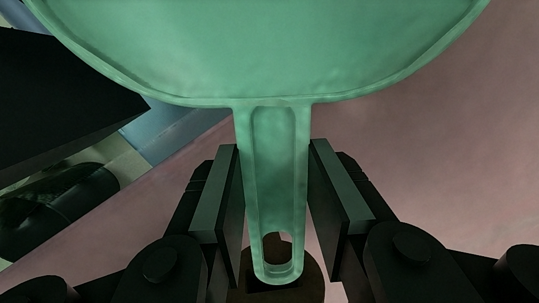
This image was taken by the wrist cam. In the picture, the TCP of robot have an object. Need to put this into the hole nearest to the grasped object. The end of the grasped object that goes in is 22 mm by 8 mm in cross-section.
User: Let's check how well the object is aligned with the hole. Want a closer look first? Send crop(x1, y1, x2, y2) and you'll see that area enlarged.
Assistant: crop(150, 73, 380, 303)
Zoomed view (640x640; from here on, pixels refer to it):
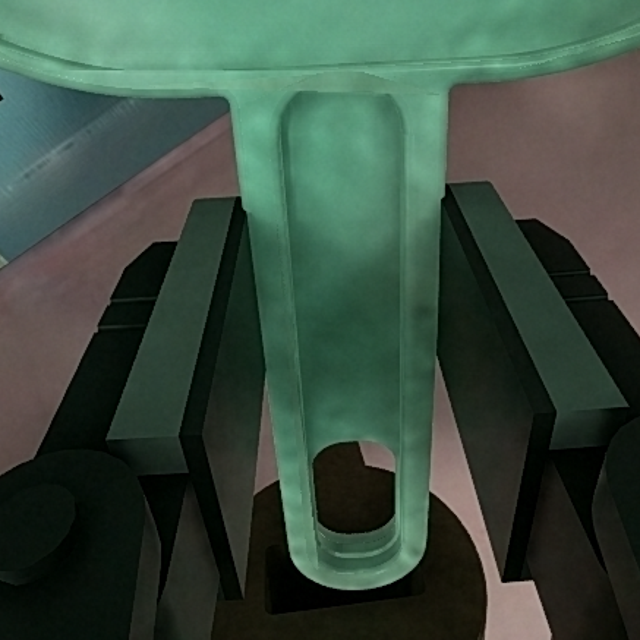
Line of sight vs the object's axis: 36°
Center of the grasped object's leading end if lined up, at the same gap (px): (341, 558)
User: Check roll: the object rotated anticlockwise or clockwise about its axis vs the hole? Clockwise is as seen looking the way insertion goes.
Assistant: Clockwise
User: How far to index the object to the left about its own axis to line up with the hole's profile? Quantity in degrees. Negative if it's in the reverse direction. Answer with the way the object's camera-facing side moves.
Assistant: -4
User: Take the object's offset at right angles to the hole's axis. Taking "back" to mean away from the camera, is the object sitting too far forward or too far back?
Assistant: too far forward
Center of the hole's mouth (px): (342, 569)
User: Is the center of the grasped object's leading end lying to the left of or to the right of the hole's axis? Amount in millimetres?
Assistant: 2.7 mm right
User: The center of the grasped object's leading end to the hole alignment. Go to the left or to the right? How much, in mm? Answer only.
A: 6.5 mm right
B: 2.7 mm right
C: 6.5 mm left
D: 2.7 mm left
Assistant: D
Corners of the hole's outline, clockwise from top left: (264, 546), (410, 528), (427, 594), (264, 615)
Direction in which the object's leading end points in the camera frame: [0.05, 0.92, 0.39]
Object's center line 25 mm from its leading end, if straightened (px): (354, 451)
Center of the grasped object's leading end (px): (358, 570)
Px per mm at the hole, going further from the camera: 5.5
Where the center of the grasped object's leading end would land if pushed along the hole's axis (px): (358, 580)
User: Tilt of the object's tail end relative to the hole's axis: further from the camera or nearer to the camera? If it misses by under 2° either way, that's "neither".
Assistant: neither
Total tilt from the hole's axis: 1°
